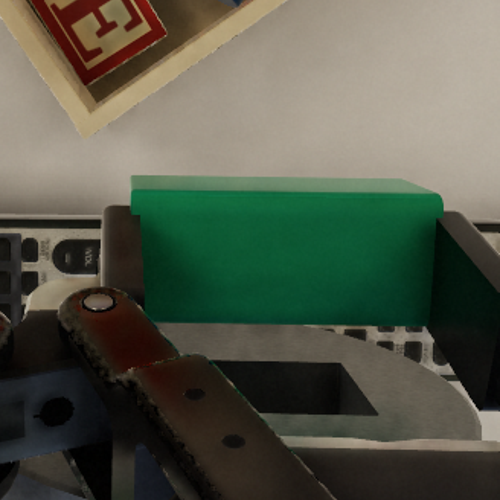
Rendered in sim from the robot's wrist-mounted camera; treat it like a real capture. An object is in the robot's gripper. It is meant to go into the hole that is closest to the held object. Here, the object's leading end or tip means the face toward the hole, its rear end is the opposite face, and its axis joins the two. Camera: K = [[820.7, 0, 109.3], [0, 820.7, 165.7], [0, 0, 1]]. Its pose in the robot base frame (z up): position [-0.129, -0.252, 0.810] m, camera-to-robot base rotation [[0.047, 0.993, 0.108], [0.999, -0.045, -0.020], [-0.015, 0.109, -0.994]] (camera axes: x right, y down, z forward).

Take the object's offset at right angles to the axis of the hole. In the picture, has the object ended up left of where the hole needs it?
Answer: No

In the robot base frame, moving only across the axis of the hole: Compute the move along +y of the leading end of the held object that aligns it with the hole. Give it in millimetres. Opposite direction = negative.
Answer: -12.7

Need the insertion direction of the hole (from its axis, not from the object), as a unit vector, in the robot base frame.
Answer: [1.00, -0.06, 0.00]

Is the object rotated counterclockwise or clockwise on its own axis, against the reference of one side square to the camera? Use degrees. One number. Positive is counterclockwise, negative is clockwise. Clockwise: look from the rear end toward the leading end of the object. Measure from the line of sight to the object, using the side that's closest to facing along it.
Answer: 11

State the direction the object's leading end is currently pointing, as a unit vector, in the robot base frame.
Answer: [1.00, -0.06, -0.01]

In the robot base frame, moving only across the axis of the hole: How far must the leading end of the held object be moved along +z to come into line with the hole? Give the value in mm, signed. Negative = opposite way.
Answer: -0.3

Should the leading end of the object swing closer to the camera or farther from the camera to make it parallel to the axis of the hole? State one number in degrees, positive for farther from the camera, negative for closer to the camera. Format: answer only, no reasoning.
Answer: -1
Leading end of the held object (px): [270, 308]
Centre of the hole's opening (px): [208, 384]
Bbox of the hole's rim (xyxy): [52, 357, 380, 415]
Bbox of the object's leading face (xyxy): [128, 290, 436, 330]
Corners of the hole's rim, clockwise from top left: [64, 357], [340, 362], [380, 415], [52, 409]
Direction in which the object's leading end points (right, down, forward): [-0.01, 0.99, 0.12]
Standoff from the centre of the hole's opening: 16.8 mm
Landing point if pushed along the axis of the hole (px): [268, 385]
